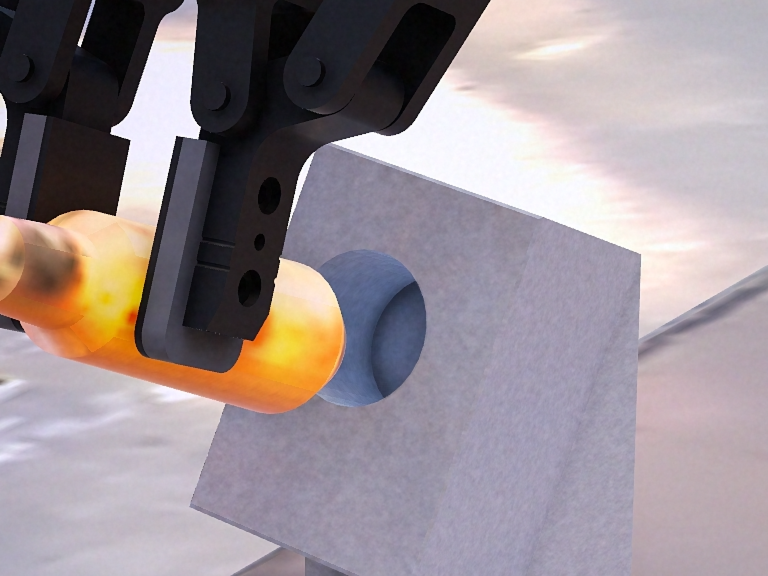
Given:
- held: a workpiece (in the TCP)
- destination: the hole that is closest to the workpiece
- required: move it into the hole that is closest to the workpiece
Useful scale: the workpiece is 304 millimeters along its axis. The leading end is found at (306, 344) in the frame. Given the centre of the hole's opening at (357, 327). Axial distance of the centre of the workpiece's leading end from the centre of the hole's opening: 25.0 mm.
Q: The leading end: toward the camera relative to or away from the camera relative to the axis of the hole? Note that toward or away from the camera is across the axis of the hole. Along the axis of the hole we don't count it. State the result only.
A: Toward
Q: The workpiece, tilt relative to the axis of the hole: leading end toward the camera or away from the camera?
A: Toward
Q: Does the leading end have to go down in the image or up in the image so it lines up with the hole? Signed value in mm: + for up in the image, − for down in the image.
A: 5.5
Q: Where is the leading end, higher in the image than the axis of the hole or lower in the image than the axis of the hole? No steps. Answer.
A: Lower
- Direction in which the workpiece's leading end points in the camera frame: [0.53, 0.15, 0.84]
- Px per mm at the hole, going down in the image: 5.1
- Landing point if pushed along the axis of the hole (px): (368, 359)
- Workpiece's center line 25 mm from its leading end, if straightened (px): (240, 327)
